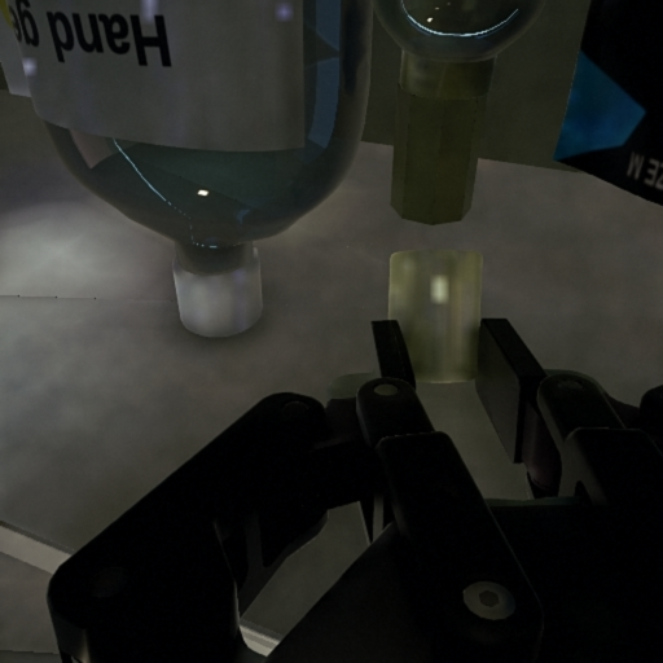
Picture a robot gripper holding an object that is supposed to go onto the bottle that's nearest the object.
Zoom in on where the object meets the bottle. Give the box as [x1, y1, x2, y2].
[300, 180, 570, 450]
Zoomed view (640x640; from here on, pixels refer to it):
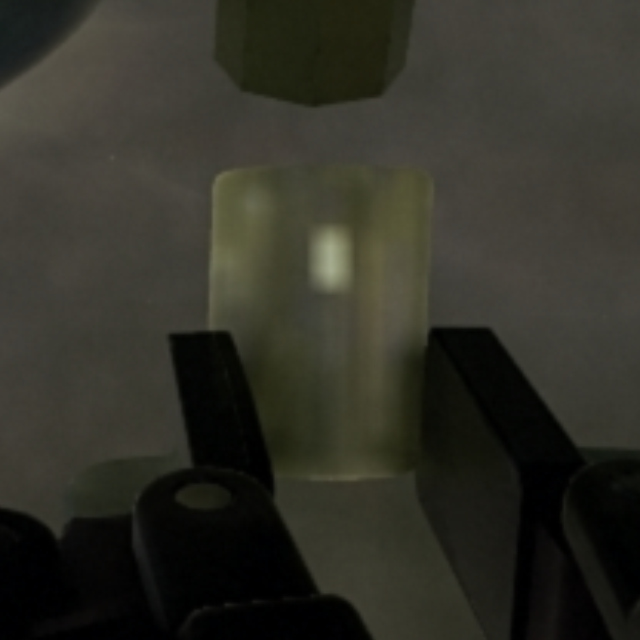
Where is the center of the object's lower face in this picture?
x=322, y=171
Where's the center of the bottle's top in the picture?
x=308, y=62
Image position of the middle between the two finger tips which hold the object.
x=320, y=408
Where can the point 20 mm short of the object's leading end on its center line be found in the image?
x=319, y=344
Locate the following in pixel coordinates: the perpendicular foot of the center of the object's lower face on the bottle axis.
x=298, y=169
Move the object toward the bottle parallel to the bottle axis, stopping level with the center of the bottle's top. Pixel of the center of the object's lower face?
x=334, y=64
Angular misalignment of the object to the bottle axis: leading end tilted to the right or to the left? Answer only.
left
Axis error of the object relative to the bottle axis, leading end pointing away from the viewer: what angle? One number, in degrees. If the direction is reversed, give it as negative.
34
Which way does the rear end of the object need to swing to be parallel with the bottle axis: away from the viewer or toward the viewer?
away
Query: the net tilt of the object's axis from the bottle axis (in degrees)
35 degrees
